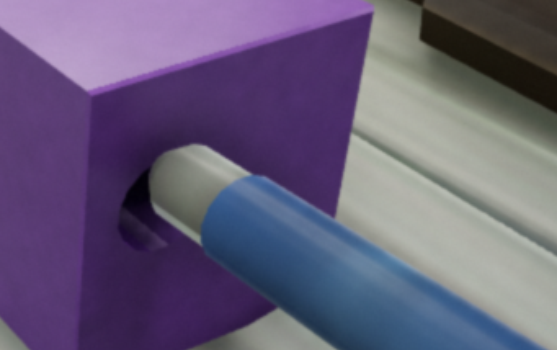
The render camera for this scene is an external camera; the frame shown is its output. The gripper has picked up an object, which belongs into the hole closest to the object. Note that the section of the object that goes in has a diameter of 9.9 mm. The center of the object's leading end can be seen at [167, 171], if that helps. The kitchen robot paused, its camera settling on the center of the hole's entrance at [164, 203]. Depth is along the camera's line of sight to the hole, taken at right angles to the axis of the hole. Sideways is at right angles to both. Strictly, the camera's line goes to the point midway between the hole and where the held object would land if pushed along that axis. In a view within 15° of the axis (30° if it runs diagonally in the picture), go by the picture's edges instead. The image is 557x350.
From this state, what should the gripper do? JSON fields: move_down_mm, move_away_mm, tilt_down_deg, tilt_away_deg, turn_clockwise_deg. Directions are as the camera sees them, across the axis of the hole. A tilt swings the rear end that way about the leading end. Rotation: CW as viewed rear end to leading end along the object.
{"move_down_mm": 3.1, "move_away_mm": 5.6, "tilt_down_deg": 3, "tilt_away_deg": 3, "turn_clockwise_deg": 0}
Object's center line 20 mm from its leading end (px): [295, 256]
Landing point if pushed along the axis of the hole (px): [155, 162]
